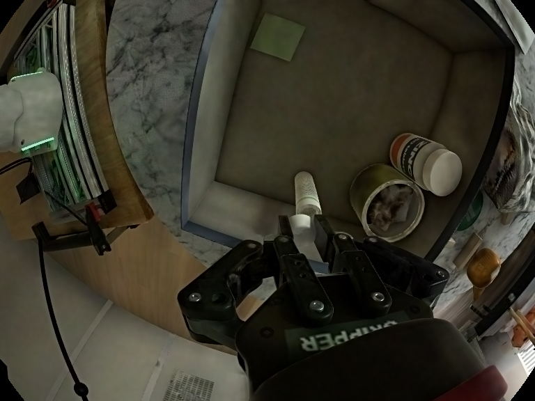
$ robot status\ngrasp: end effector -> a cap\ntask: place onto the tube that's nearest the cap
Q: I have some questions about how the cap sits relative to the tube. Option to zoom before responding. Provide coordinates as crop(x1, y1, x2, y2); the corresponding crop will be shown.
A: crop(250, 170, 350, 270)
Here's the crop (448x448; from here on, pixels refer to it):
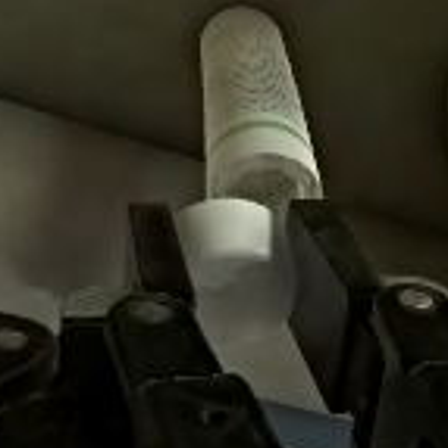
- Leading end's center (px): [221, 249]
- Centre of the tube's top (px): [265, 203]
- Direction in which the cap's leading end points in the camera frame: [-0.01, -0.56, 0.83]
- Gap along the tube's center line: 21.7 mm
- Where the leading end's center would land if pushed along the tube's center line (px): [217, 192]
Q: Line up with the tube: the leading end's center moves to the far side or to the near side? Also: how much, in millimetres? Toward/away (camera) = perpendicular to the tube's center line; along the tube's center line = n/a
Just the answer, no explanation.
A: 3.9 mm to the far side
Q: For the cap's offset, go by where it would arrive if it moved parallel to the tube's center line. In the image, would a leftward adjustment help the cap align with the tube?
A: No
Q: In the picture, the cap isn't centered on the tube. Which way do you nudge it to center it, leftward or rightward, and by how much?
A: Rightward, 9.2 mm
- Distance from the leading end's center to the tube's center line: 10.0 mm
